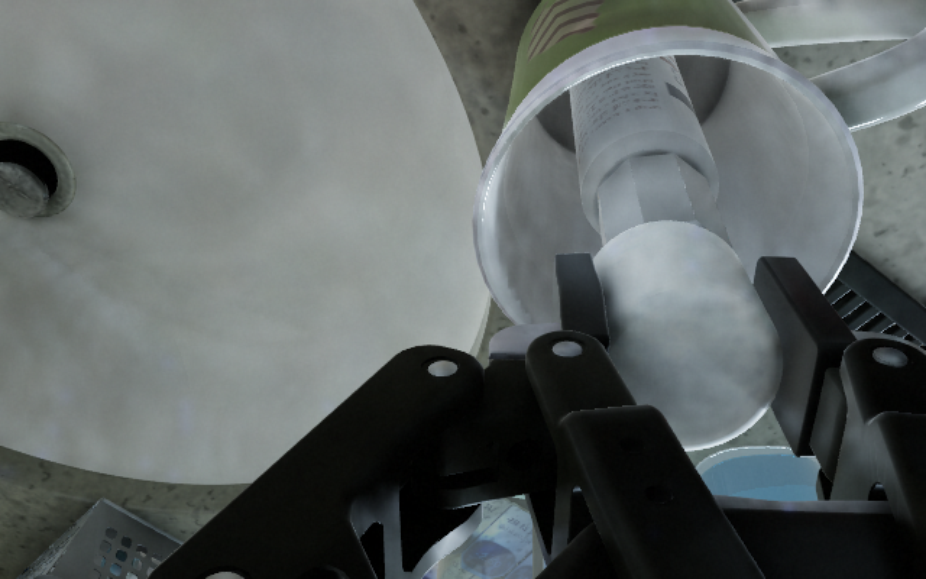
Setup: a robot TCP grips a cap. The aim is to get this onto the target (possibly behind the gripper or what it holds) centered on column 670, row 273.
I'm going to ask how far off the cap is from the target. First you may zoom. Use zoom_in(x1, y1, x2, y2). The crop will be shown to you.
zoom_in(450, 150, 800, 500)
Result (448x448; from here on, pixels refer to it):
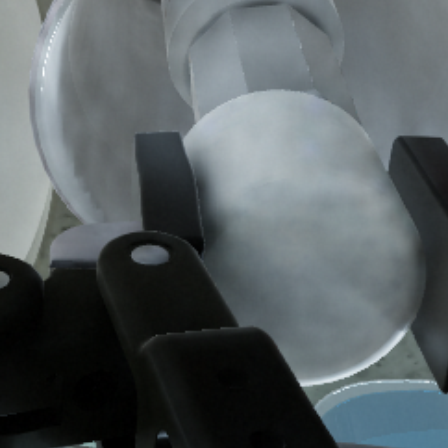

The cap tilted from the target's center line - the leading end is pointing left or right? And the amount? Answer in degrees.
3° left

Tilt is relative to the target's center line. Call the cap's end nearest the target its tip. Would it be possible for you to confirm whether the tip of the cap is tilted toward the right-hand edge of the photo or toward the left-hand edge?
It is tilted toward the left-hand edge.

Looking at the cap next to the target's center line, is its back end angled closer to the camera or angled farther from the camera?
closer

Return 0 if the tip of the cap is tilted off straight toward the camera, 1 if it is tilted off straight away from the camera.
1

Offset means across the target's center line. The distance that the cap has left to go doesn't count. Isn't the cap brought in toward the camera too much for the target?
Yes

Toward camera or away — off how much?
5.4 mm toward the camera.
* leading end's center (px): (270, 185)
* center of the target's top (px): (282, 157)
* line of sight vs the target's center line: 36°
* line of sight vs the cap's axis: 25°
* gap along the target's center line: 14.2 mm
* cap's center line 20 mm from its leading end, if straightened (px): (288, 265)
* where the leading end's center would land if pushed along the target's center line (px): (258, 137)
